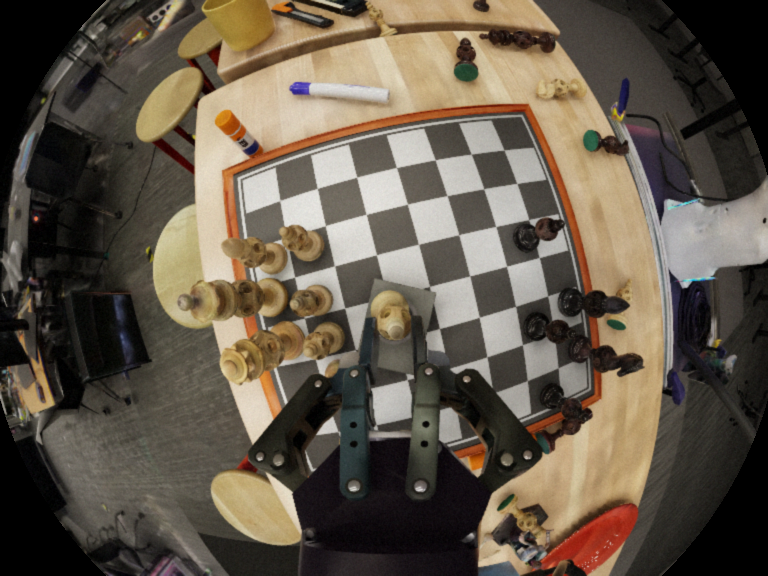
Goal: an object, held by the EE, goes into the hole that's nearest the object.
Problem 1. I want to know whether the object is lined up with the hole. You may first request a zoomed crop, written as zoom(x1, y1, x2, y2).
zoom(330, 240, 450, 360)
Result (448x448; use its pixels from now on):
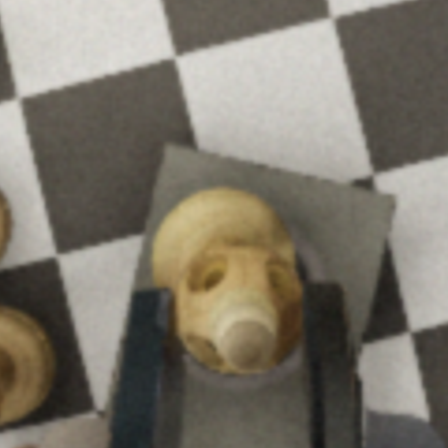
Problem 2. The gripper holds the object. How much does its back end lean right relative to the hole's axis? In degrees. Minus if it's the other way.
4.0
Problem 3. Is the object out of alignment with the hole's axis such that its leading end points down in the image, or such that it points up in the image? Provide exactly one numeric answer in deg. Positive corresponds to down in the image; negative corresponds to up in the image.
-7.5
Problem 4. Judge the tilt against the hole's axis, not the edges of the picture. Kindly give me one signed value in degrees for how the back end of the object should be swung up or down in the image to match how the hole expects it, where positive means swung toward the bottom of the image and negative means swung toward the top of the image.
-7.5°
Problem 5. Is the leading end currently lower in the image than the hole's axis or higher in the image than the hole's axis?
Higher
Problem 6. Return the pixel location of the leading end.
(221, 257)
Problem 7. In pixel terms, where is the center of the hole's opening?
(239, 301)
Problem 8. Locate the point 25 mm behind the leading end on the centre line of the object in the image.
(231, 284)
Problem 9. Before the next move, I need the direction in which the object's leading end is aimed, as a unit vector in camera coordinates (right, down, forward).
[-0.05, -0.12, 0.99]
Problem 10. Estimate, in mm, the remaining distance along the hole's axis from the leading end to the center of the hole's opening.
Can't tell exactly from nearly end-on: roughly 0 to 18 mm. A side view would help.
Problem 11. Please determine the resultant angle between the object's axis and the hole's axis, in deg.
8.5
